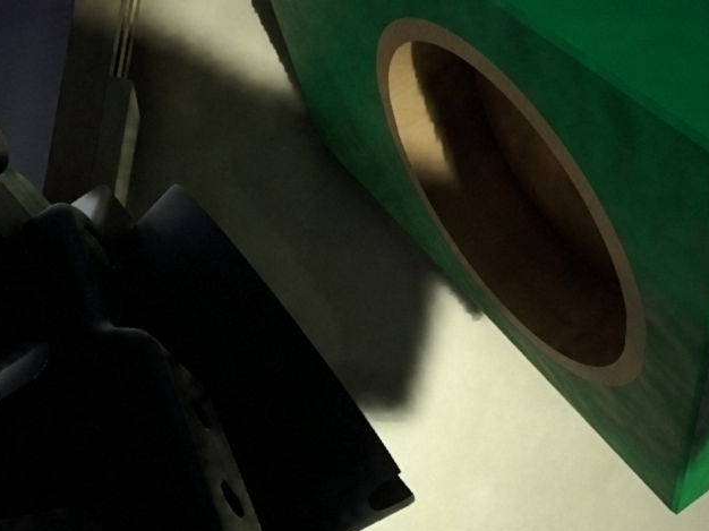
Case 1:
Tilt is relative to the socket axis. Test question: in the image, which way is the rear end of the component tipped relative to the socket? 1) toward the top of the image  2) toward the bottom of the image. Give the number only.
2
